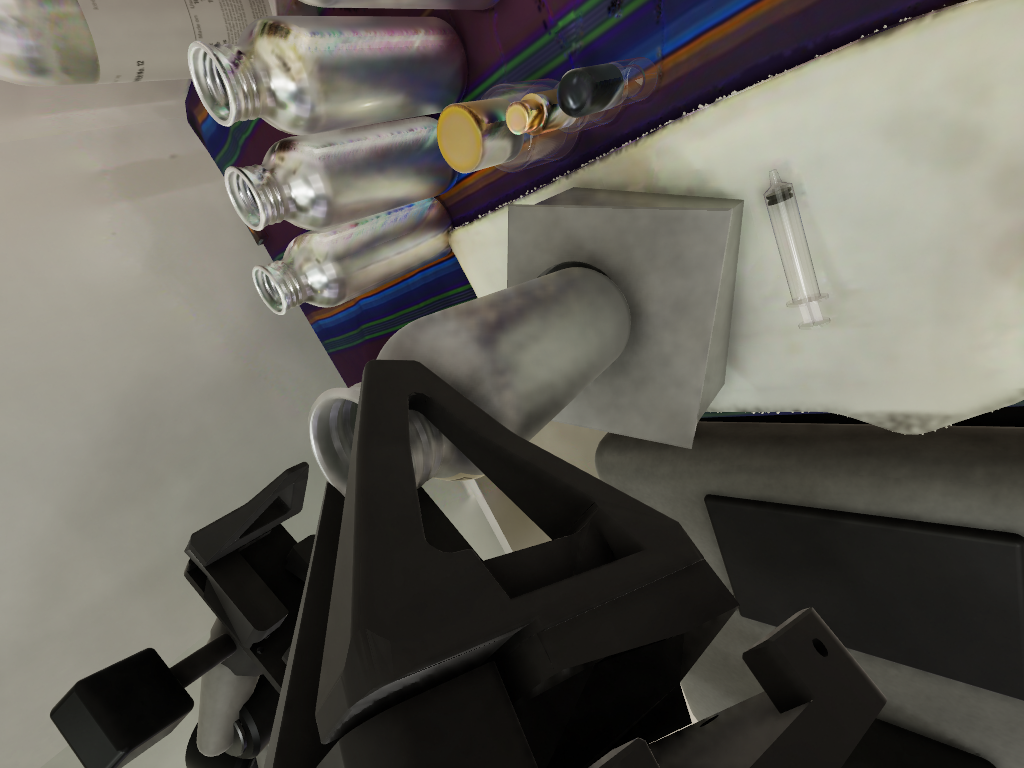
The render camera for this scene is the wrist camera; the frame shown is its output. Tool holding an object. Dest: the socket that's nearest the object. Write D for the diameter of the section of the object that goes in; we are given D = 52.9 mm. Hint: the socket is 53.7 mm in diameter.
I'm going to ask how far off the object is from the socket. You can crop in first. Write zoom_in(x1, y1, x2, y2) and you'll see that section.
zoom_in(350, 150, 680, 480)
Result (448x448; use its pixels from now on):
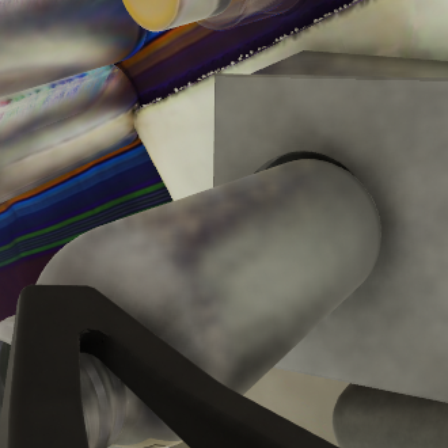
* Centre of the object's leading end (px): (312, 231)
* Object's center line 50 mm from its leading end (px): (252, 268)
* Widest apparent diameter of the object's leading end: 141 px
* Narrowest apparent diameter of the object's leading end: 130 px
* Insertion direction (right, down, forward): [0.41, -0.31, 0.86]
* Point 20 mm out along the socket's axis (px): (285, 233)
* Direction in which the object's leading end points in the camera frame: [0.48, -0.34, 0.81]
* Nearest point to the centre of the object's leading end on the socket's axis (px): (294, 227)
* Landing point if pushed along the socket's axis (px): (319, 226)

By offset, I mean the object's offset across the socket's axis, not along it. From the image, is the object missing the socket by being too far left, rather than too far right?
No

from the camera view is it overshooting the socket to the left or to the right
to the right

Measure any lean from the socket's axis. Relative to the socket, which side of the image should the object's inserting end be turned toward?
Left

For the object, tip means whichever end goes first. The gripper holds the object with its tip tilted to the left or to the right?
The tip is tilted to the right.

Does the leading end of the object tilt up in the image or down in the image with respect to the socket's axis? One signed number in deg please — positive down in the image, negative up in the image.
-2

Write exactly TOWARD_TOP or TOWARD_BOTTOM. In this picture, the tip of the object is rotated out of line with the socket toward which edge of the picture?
TOWARD_TOP

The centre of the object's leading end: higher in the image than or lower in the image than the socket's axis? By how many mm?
Lower, 1 mm
